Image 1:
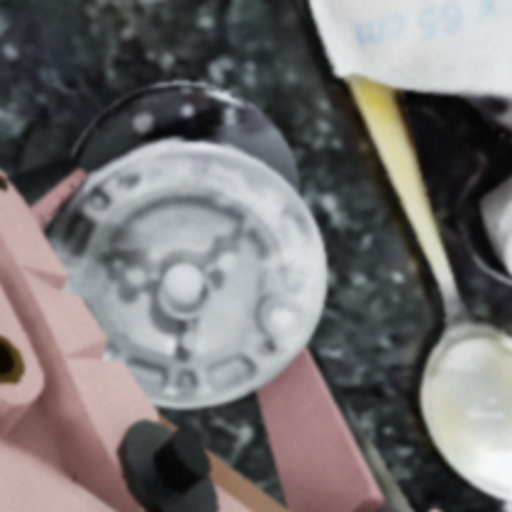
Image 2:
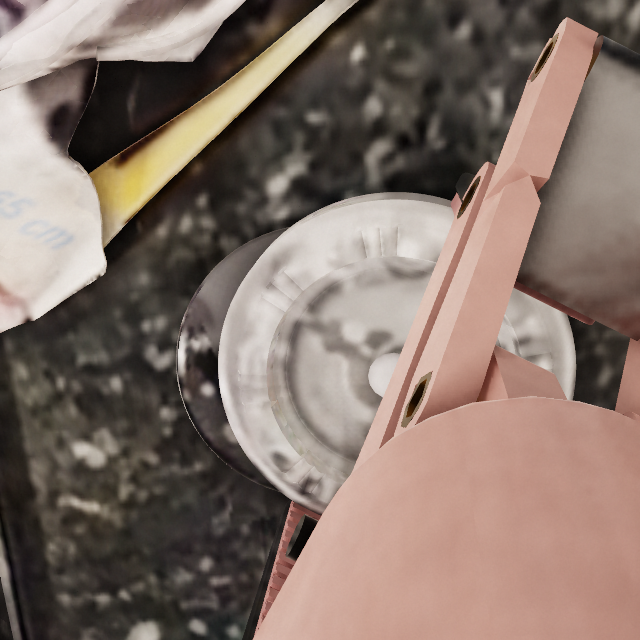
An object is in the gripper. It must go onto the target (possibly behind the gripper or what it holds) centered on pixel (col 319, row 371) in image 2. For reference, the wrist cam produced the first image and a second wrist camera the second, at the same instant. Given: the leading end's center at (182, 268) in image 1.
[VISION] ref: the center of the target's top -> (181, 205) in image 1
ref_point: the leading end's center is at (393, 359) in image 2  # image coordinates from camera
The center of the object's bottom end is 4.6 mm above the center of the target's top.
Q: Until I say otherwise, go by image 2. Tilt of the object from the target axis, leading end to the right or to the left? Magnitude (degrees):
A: Right, 3.8°
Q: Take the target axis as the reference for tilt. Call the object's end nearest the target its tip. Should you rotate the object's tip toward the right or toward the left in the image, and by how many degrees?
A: Toward the left, 3.8°
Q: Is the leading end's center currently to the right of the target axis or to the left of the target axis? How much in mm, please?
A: Right, 17.7 mm
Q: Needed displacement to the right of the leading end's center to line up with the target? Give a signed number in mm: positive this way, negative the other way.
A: -17.7
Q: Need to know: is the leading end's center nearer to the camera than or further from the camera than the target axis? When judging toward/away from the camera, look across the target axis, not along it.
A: Nearer
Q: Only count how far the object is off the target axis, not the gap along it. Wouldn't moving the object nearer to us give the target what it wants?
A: No
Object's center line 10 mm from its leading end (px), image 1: (183, 281)
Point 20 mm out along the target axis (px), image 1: (182, 228)
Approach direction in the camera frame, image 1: [0.02, -0.29, 0.96]
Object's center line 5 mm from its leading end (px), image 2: (393, 366)
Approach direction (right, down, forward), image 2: [0.03, -0.28, 0.96]
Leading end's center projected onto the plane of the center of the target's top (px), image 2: (392, 353)
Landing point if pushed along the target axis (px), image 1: (182, 261)
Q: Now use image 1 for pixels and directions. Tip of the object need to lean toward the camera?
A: Yes
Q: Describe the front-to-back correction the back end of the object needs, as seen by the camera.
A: Leaning away from the camera
